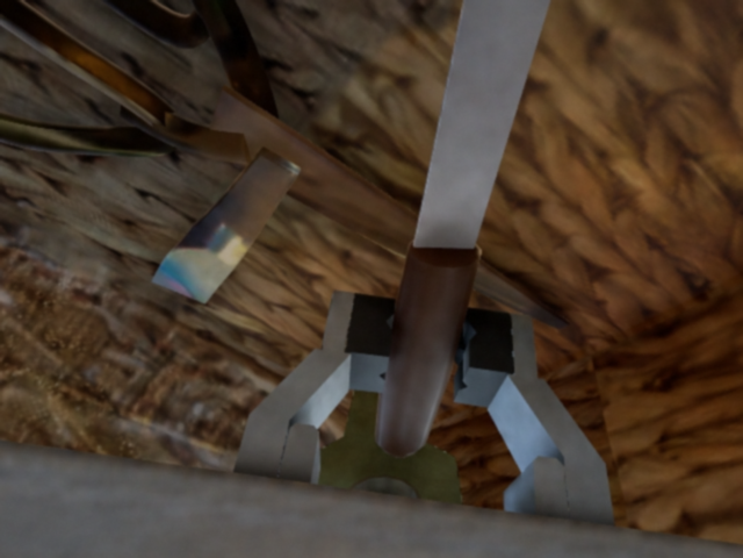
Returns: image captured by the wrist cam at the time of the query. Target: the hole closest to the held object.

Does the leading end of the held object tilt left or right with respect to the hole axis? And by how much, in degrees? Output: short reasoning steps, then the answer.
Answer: Leading end at [399, 443]
50 mm back along its center line: [421, 352]
If it were straight, that would be at [423, 351]
The difference has a component of 1.3 px left
At about 4.03 px/mm, that's 1.3 / 4.03 = 0.3 mm
Its rear end leans asin(0.3 / 50) = 0° that way
Answer: 0°

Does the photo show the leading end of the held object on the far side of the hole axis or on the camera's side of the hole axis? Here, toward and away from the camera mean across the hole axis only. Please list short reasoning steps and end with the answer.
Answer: Leading end at [399, 443], hole at [383, 500]
Gap along the axis ≈ 16.5 mm
Pushed straight in, it lands at [394, 465]
Its miss has a component of 37.3 px away from the camera
Scale that way ≈ 2.94 px/mm
Offset = 37.3 / 2.94 = 12.7 mm
Answer: far side
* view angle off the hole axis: 21°
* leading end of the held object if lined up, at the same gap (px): [388, 480]
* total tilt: 1°
